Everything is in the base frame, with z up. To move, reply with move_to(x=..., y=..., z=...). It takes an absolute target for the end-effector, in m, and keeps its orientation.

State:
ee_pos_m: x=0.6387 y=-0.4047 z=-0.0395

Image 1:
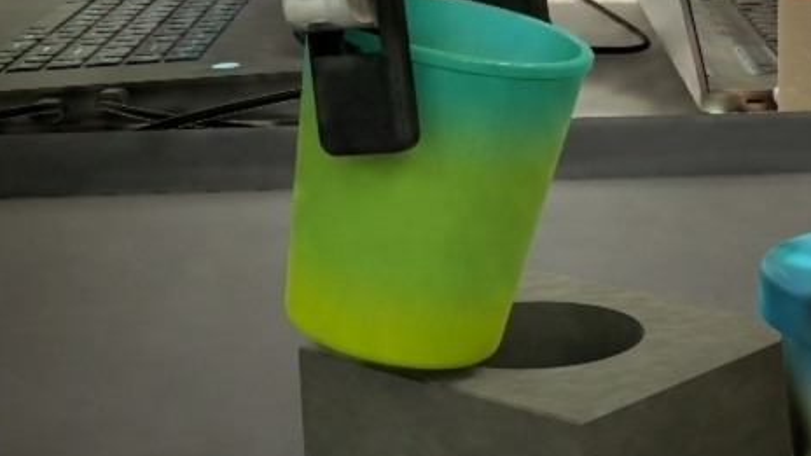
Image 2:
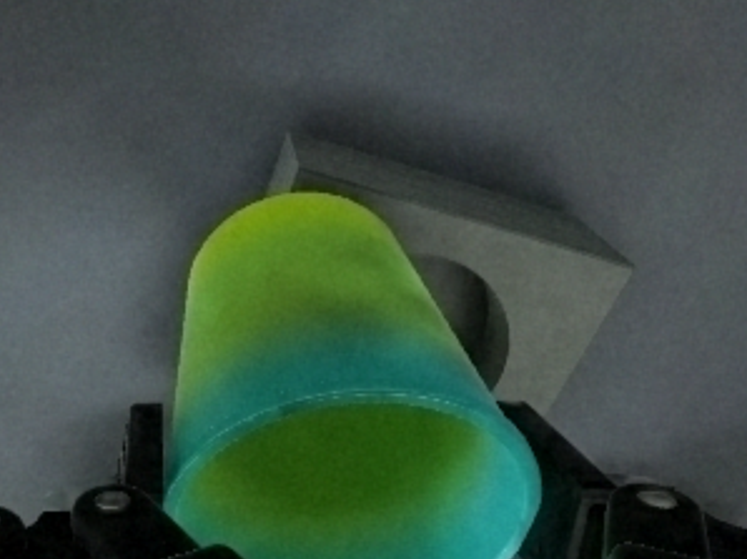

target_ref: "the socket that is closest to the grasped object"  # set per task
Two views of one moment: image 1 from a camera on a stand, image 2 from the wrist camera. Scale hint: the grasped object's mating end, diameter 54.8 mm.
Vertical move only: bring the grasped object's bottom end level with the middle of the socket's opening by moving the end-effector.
move_to(x=0.6387, y=-0.4047, z=-0.0466)
